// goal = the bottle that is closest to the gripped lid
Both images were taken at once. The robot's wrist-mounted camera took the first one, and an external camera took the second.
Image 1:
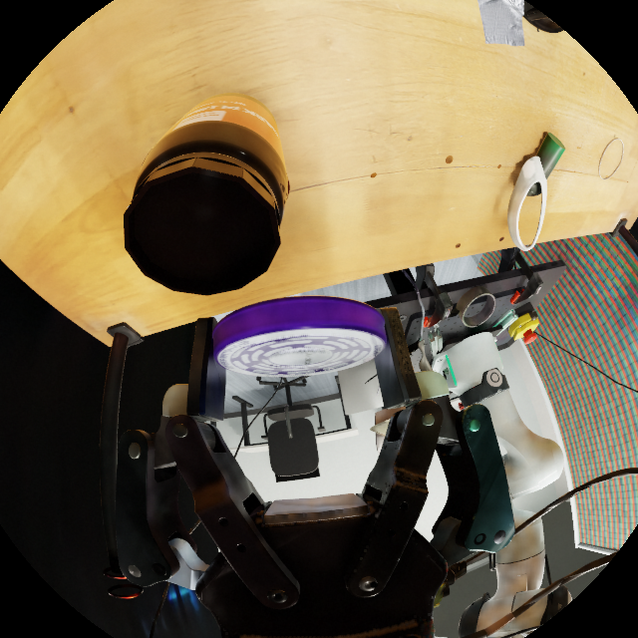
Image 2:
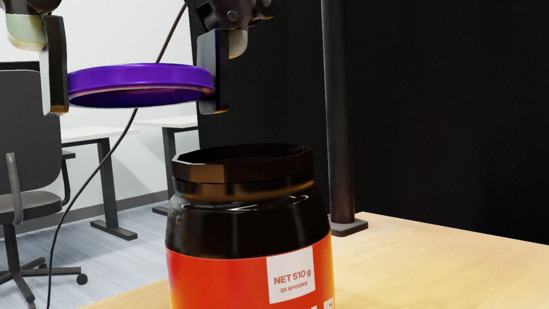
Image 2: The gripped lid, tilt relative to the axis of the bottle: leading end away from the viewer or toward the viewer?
toward

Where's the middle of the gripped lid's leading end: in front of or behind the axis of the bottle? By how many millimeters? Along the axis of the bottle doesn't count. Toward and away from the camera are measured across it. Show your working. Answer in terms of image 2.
Image 2: leading end at (139, 98), bottle at (242, 152)
Image 1: leading end at (299, 336), bottle at (198, 243)
Let g be the gap along the axis, d the offset away from image 2's camera, and s the offset to the right in image 2
s ≈ -41.8 mm
In image 2 it looks 26.5 mm out along the axis: 0.99 g + 0.14 d + 0.01 s = 26.5
In image 1 it looks 27.2 mm out along the axis: 0.66 g + 0.75 d + 0.06 s = 27.2
Solving: g = 24.7 mm, d = 17.9 mm
Answer: behind, 17.9 mm
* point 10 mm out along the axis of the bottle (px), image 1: (195, 263)
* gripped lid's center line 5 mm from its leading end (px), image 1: (300, 349)
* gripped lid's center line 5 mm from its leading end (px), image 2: (138, 87)
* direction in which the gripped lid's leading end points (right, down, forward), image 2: [0.09, 1.00, -0.02]
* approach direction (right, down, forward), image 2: [0.06, 0.99, 0.15]
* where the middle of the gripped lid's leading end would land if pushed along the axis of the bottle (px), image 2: (145, 154)
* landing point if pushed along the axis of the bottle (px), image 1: (291, 287)
